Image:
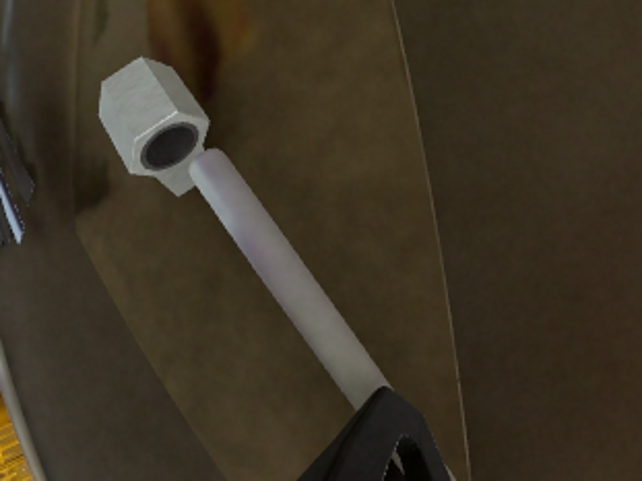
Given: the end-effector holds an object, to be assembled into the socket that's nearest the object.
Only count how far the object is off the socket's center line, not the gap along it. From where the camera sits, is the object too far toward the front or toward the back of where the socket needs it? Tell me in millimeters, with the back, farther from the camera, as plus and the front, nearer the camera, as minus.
-4 mm
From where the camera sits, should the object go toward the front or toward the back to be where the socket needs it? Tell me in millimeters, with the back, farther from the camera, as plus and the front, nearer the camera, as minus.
+4 mm
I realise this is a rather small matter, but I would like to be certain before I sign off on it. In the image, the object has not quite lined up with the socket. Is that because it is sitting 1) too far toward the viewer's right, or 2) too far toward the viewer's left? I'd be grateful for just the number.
1
